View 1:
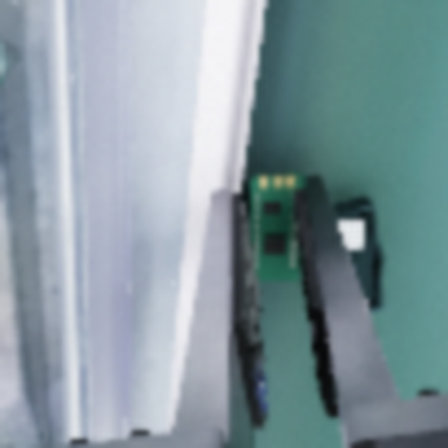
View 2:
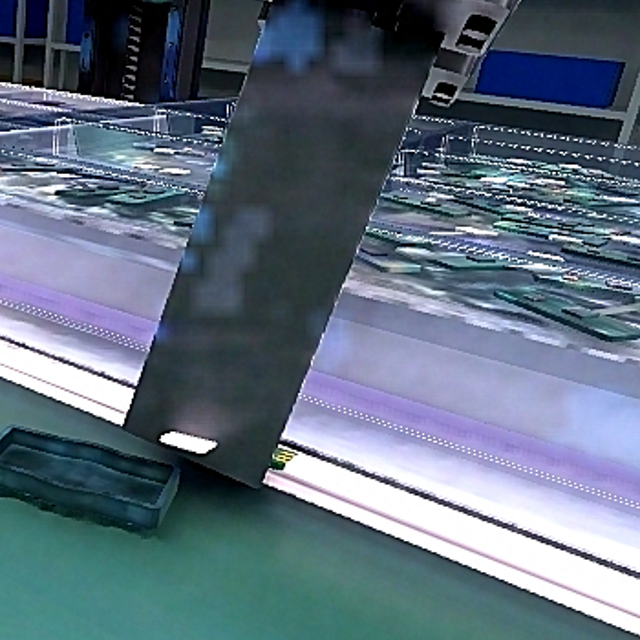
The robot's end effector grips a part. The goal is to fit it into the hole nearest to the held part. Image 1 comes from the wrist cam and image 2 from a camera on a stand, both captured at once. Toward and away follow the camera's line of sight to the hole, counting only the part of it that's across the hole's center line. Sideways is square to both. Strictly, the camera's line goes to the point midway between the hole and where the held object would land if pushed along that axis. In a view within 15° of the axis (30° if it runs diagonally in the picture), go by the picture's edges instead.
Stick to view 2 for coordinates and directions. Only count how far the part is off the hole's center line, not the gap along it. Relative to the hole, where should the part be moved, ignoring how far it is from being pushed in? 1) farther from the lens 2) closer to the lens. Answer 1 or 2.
2

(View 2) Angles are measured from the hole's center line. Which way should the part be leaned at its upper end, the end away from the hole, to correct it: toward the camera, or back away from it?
Toward the camera

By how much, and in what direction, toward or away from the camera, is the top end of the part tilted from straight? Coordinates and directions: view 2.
13.1° away from the camera

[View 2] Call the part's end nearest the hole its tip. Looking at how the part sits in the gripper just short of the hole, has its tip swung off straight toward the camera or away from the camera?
Its tip has swung 13.1° toward the camera.

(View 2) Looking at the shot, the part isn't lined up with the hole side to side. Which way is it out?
Right

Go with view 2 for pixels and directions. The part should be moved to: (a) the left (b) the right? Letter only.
a

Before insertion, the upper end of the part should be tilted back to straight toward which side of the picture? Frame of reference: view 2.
Left

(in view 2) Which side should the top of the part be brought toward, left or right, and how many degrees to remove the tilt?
Left, 2.9°

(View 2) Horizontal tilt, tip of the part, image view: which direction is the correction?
Right
